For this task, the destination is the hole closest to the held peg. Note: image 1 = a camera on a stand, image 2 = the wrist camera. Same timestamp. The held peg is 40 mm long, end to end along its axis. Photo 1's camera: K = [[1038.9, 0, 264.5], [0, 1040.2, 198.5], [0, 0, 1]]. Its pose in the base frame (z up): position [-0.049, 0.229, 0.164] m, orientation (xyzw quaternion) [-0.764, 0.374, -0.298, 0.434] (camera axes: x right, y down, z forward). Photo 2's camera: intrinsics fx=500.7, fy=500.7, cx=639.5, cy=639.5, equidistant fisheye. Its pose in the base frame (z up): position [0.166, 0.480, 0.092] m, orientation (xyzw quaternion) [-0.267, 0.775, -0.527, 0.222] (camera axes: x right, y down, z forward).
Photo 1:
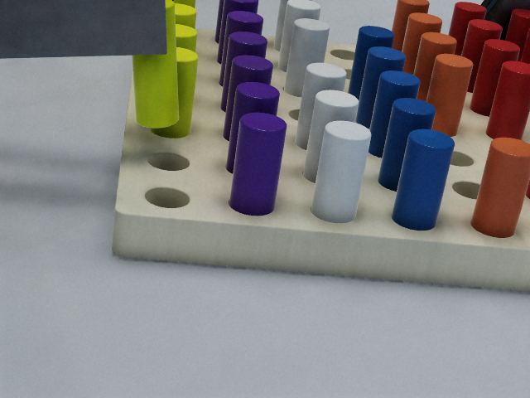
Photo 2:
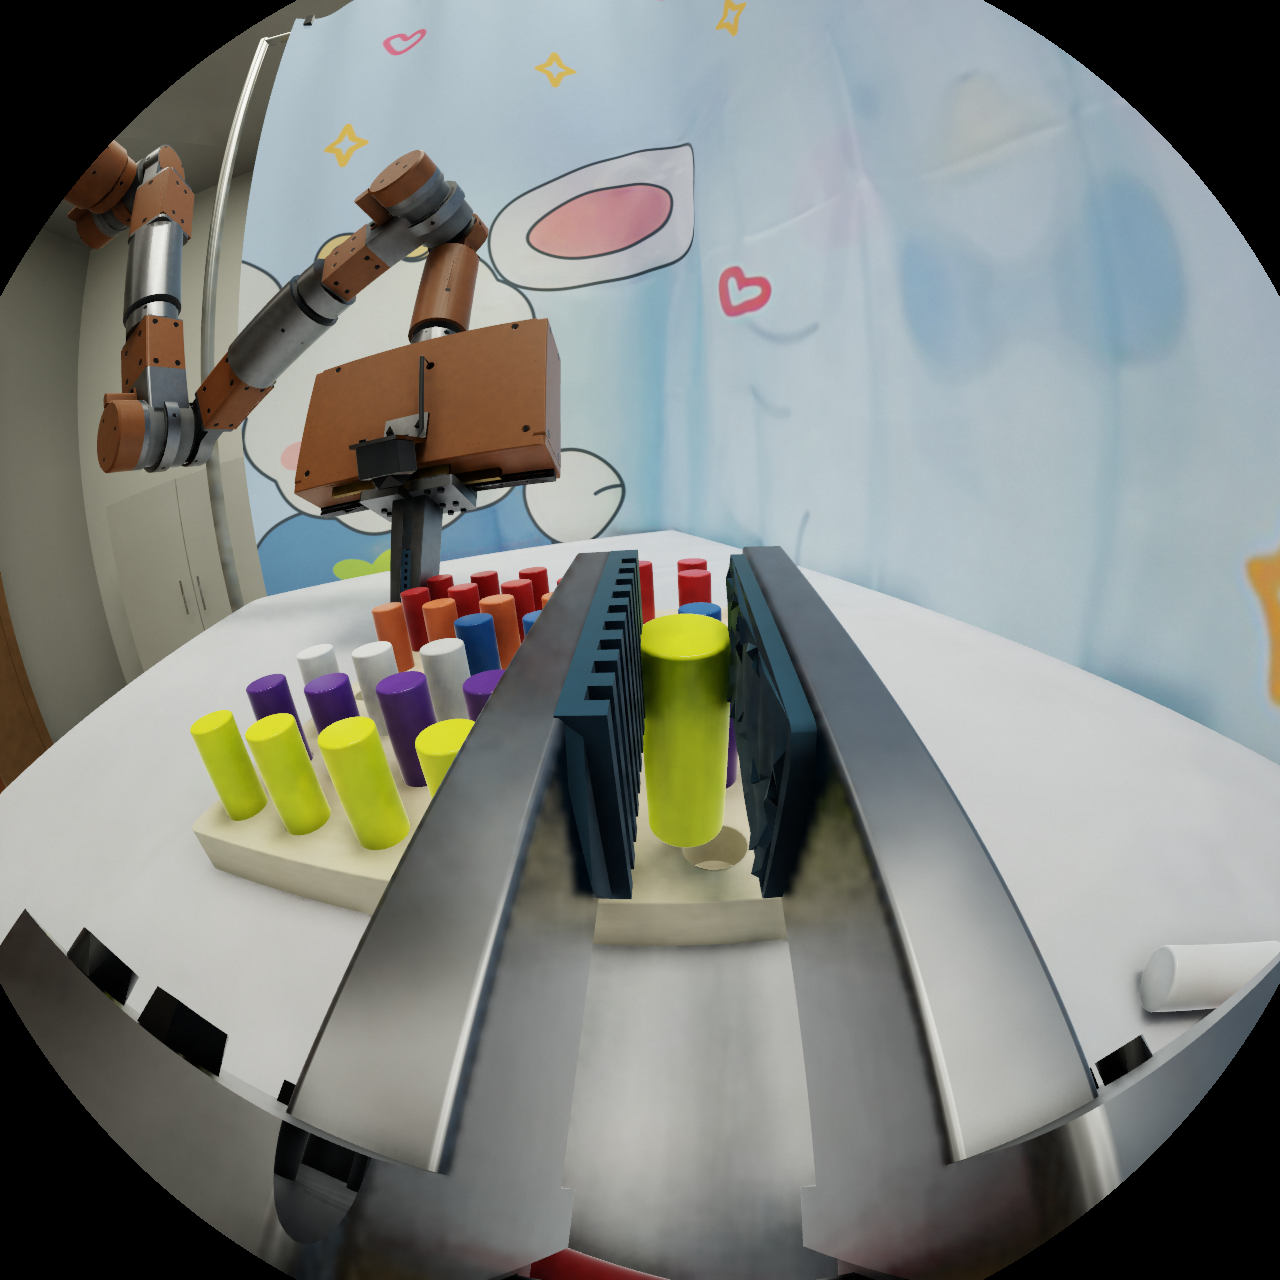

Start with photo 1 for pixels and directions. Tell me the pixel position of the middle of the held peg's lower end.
(157, 120)

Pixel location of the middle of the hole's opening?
(168, 161)

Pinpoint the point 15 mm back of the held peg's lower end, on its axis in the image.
(155, 77)

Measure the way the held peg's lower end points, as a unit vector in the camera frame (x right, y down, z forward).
[0.00, 0.89, 0.46]

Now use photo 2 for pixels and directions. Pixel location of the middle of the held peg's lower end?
(686, 820)

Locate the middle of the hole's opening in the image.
(714, 845)

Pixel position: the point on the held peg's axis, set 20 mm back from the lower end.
(685, 741)

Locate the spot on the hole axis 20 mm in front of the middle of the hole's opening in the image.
(716, 770)

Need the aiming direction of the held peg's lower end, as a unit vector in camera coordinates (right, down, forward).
[0.06, 0.88, 0.46]

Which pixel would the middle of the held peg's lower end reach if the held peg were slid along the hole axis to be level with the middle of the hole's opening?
(686, 862)

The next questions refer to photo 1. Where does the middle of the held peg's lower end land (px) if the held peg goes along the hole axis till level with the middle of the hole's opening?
(154, 152)

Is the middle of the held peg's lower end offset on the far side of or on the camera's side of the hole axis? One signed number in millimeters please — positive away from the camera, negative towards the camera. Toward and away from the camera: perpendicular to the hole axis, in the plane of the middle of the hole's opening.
+5.9

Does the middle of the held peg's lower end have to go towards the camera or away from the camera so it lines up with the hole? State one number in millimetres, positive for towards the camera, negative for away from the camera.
+5.9

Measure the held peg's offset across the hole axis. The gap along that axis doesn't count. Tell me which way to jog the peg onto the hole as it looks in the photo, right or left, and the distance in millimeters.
Right, 5.0 millimeters

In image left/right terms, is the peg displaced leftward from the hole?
Yes

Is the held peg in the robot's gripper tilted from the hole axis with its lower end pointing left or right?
Right

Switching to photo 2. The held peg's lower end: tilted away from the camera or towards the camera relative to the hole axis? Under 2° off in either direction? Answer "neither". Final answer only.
Away
